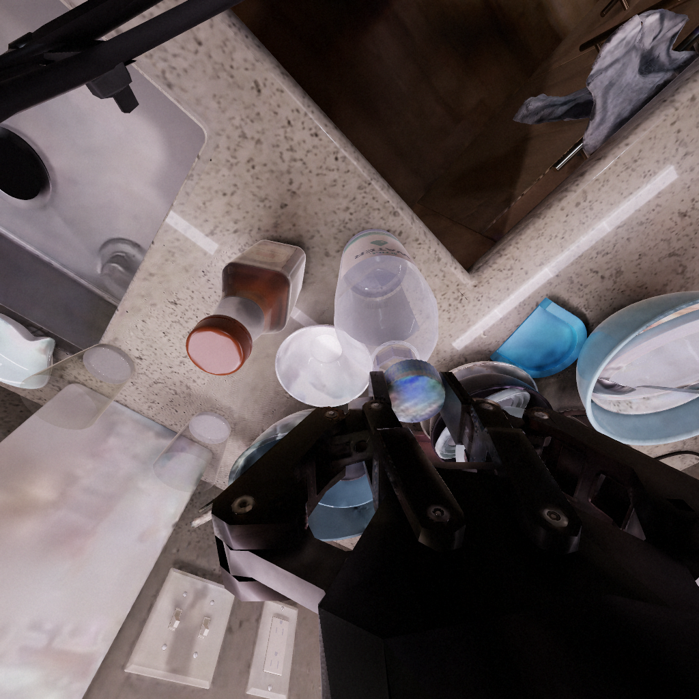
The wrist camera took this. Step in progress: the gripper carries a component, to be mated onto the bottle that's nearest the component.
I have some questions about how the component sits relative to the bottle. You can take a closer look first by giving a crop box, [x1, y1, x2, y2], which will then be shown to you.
[350, 320, 470, 440]
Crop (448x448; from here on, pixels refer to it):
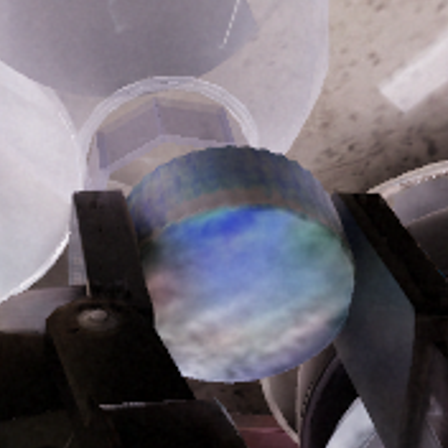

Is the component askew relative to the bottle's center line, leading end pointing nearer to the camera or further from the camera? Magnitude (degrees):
1° nearer

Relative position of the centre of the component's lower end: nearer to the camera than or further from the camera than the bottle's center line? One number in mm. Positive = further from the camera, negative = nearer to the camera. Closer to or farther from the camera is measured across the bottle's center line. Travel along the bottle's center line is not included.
+3.7

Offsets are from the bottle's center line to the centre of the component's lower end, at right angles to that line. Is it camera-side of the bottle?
No.

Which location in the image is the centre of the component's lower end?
(222,236)

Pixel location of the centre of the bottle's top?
(178,210)

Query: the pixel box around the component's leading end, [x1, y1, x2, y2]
[110, 144, 335, 320]

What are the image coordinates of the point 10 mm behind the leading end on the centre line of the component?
(233,280)

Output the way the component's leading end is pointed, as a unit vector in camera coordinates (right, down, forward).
[0.01, -0.52, 0.85]

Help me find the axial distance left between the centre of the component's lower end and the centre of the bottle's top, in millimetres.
3.6

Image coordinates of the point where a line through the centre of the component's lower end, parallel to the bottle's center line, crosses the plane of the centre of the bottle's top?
(218,222)

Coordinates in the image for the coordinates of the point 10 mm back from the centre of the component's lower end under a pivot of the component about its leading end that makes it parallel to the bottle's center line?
(233,279)

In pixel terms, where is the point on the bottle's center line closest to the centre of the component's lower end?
(181,225)
